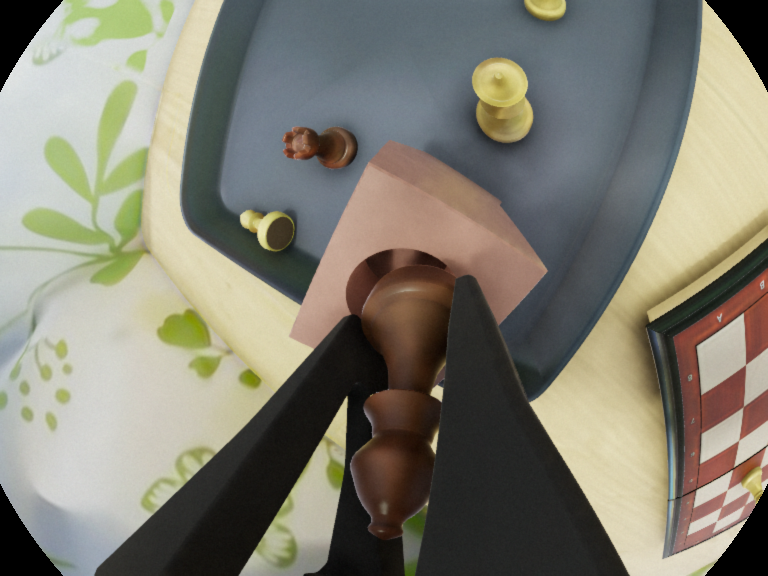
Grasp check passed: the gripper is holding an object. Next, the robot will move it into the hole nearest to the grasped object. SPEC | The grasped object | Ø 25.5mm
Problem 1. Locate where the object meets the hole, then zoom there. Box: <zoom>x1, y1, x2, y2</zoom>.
<zoom>220, 156, 640, 576</zoom>
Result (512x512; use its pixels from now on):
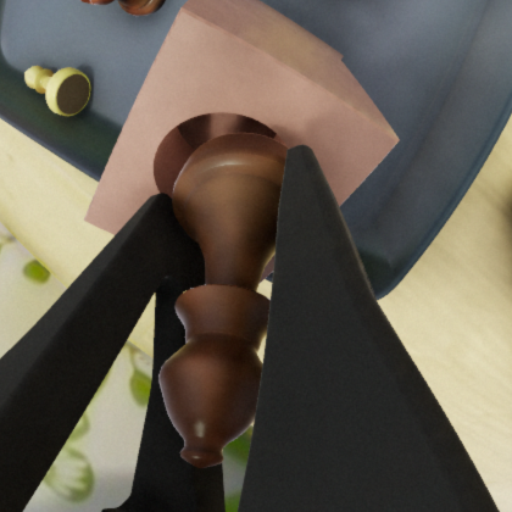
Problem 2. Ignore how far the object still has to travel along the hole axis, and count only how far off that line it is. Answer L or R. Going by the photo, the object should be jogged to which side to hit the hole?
L
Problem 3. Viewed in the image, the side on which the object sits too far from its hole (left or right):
Right
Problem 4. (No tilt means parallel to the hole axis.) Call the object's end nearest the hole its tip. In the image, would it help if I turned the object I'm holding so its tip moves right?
No
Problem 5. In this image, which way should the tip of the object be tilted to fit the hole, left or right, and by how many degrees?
Left, 4 degrees
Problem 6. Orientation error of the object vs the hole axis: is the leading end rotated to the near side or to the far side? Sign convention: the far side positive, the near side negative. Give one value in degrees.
-2
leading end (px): (245, 184)
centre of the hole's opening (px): (223, 176)
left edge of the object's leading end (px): (183, 179)
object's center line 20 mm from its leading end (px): (234, 266)
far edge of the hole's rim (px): (221, 227)
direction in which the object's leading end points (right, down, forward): [0.18, -0.57, 0.80]
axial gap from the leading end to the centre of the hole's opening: 0.32 cm
